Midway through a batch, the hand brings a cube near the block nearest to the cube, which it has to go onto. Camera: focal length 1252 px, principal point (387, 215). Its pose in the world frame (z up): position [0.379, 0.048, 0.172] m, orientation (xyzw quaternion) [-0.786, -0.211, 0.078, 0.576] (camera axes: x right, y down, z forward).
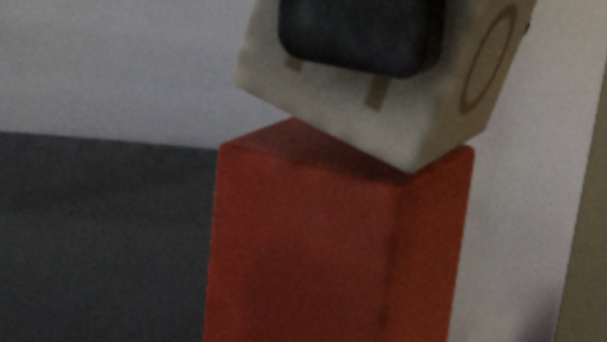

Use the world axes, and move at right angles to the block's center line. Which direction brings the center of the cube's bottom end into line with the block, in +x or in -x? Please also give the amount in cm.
0.02 cm -x
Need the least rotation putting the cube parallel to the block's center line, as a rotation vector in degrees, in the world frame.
[0, -13, 0]
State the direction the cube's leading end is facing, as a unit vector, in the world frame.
[-0.23, -0.01, -0.97]
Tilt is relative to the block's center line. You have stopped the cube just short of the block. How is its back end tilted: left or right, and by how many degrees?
Right, 12°
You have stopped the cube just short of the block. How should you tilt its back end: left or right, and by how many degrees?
Left, 12°
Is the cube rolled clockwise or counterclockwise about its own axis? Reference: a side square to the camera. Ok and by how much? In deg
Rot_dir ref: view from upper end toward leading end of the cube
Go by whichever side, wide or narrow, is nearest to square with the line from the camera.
19° clockwise
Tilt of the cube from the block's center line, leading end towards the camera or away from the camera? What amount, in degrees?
5° away
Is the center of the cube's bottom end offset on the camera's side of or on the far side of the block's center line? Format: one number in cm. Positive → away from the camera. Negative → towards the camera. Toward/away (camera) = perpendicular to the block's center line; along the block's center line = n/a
0.16
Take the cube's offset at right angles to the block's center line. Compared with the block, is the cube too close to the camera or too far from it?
Too far
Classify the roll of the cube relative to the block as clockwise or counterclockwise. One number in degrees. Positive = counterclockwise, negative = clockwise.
1
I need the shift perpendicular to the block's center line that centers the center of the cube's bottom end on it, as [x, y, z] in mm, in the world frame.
[-0.2, -1.8, 0.0]
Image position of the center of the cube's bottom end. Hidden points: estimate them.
(362, 111)
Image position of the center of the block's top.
(352, 143)
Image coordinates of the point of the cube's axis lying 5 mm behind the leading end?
(372, 80)
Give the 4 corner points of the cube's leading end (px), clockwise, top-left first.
(225, 85), (321, 54), (485, 134), (411, 178)
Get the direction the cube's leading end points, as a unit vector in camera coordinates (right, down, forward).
[-0.32, 0.86, 0.40]
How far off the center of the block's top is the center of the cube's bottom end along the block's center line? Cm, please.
0.48 cm
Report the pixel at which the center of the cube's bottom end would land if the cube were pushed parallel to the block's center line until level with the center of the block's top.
(358, 141)
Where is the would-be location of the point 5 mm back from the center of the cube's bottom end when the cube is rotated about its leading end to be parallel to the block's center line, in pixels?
(365, 78)
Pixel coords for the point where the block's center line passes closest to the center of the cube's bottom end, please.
(355, 112)
